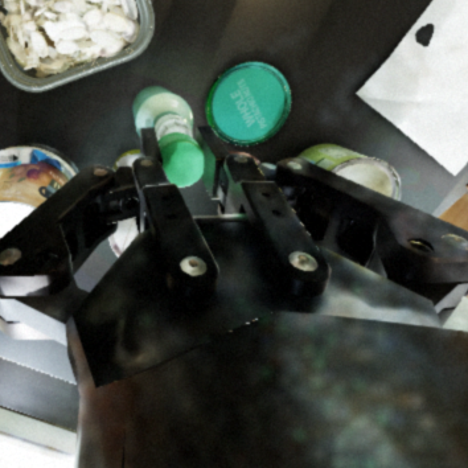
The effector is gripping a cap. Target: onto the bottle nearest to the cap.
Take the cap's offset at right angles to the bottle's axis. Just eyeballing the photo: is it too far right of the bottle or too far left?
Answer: It's too far left.
